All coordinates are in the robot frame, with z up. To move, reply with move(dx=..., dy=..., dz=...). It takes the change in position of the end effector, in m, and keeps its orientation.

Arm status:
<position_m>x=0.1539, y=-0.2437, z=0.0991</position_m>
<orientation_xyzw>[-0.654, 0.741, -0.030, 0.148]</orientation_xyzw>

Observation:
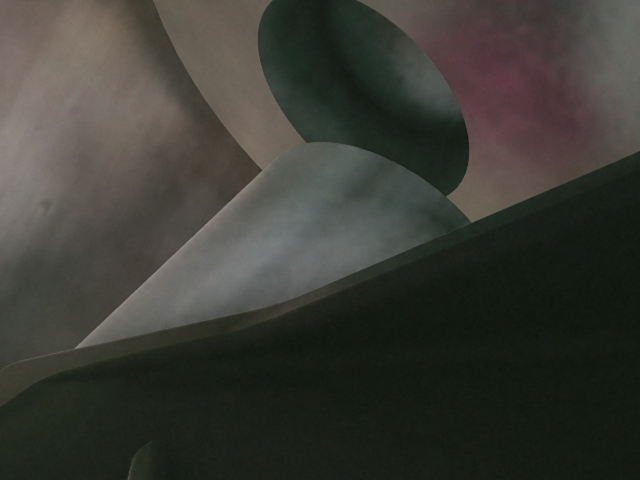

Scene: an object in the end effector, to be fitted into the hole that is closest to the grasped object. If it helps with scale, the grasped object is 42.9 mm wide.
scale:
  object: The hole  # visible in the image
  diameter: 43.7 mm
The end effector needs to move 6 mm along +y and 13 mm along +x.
move(dx=0.0130, dy=0.0060, dz=0.0000)
